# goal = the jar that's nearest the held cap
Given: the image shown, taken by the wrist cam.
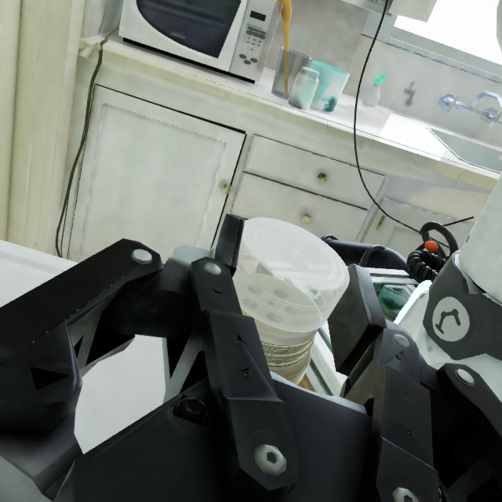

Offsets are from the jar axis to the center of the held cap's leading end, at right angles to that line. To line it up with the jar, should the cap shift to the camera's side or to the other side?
the camera's side
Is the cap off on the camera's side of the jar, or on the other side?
the other side
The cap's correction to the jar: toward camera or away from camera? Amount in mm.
Toward camera, 1.7 mm.
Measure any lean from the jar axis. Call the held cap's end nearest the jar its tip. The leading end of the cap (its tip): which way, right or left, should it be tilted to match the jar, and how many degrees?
Right, 6°
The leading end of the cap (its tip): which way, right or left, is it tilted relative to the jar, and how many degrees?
Left, 6°
